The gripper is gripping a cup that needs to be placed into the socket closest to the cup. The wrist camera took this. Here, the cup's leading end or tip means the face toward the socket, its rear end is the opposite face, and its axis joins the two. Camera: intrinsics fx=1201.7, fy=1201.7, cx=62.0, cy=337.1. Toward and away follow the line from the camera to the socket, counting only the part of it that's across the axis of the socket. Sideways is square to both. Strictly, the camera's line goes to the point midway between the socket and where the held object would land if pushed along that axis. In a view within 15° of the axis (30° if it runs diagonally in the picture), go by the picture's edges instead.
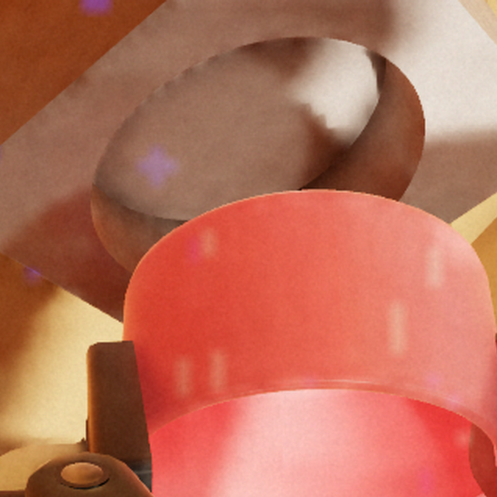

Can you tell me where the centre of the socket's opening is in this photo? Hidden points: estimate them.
[258, 178]
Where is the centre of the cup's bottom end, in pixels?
[300, 289]
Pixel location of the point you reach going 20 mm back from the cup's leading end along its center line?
[307, 406]
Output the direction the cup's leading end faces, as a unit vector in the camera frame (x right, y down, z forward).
[0.06, -0.85, 0.52]
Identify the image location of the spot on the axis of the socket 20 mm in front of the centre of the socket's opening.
[293, 268]
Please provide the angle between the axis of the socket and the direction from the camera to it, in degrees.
47
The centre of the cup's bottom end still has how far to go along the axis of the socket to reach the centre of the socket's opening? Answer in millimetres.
24.1 mm
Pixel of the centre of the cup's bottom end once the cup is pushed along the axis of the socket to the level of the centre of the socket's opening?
[257, 179]
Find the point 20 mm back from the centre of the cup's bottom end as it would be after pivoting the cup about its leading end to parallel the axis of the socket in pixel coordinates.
[342, 394]
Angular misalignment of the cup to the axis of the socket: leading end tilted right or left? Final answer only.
right
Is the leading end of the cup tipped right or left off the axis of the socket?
right
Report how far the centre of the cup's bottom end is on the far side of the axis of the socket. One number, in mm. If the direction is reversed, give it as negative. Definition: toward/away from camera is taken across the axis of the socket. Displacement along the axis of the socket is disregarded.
0.1
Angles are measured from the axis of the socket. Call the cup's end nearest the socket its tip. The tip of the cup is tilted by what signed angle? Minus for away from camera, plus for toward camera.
+2°
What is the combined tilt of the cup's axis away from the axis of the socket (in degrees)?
15
